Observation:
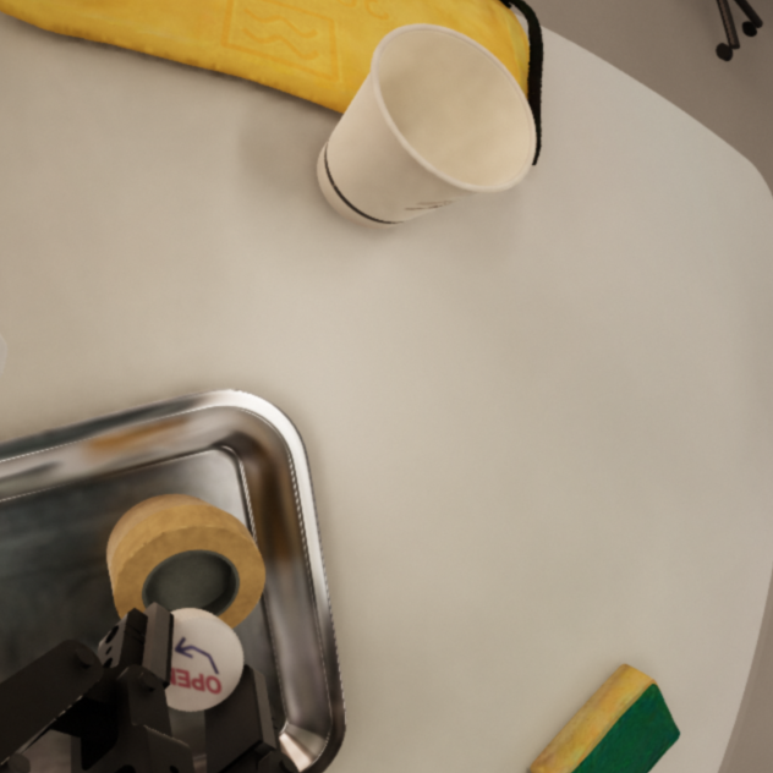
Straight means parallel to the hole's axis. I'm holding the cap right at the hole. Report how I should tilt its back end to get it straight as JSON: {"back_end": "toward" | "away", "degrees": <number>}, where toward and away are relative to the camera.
{"back_end": "away", "degrees": 26}

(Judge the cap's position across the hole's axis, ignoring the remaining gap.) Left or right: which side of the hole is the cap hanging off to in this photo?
left

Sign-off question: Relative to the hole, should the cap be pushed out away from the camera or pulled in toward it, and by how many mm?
Out away from the camera, 3 mm

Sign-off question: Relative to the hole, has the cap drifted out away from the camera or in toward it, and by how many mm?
In toward the camera, 3 mm

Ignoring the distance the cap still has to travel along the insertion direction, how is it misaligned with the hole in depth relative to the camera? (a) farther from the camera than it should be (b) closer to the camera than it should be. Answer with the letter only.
b

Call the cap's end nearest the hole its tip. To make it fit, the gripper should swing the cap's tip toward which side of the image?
Right

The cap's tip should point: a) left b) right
b

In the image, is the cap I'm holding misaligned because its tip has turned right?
No
